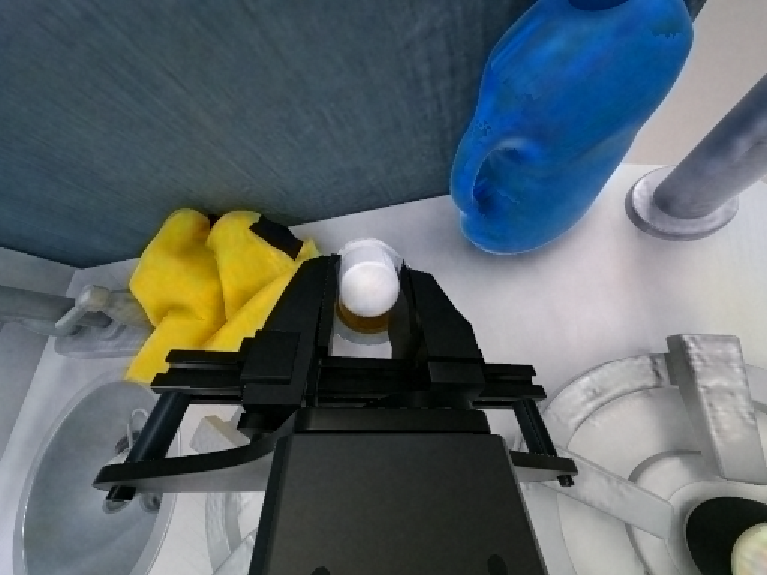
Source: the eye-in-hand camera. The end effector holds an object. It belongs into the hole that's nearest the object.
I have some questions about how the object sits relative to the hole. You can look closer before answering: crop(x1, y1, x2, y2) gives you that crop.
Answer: crop(230, 100, 490, 360)
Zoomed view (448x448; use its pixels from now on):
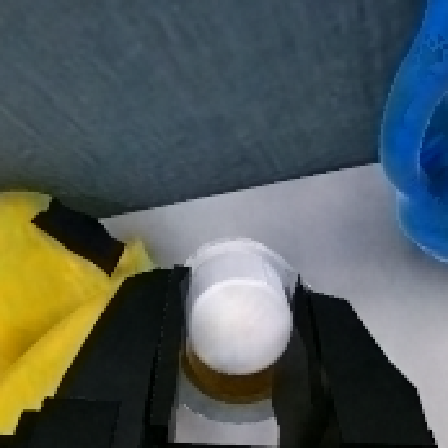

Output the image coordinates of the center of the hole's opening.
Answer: (242,345)

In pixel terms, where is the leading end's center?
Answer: (233,290)

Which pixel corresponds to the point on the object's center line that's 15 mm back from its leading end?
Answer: (237,313)

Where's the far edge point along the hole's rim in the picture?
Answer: (251,395)

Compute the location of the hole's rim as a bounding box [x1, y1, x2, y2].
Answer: [186, 290, 297, 395]

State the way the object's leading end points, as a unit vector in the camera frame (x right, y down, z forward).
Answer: [-0.12, -0.38, 0.92]

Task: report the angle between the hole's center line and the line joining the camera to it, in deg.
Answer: 19

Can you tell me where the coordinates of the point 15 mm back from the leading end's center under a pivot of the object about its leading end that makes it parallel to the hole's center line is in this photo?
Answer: (236,306)

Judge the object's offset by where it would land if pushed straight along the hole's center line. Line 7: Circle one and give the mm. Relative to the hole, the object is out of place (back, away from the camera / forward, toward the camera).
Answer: Forward, toward the camera, 14 mm

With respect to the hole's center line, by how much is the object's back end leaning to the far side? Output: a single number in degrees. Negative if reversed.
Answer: +6

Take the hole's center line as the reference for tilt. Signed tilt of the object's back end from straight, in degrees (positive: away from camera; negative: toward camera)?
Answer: +6°
